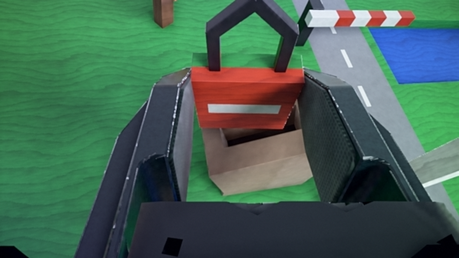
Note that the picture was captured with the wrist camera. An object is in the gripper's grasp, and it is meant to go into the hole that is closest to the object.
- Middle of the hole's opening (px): (260, 126)
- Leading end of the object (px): (241, 116)
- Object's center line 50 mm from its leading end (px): (250, 42)
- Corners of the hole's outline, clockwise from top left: (218, 123), (295, 104), (304, 128), (223, 148)
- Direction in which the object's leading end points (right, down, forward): [-0.02, 0.40, 0.92]
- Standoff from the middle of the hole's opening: 9 mm
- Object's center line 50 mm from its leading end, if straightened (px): (219, 41)
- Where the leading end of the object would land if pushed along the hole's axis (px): (243, 125)
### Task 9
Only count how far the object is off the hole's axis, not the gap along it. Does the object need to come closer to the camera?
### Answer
Yes.
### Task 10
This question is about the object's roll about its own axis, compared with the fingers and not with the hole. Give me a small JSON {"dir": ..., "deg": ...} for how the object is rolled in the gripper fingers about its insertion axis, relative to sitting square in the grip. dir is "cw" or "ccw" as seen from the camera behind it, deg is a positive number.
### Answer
{"dir": "cw", "deg": 2}
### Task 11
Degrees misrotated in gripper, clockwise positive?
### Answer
+2°
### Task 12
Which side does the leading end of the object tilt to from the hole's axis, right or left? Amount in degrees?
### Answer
Left, 10°
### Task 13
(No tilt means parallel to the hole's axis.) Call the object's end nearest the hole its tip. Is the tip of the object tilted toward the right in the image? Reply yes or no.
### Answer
no
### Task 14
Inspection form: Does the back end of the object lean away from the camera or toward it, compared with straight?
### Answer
The back end leans 3° toward the camera.
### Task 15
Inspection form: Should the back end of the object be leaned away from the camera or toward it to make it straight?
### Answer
The back end should be leaned 3° away from the camera.
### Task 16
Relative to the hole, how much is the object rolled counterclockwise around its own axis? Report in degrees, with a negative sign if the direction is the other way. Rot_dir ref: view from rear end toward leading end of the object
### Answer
-12
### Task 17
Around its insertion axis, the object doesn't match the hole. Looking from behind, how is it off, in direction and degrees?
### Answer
Clockwise by 12°
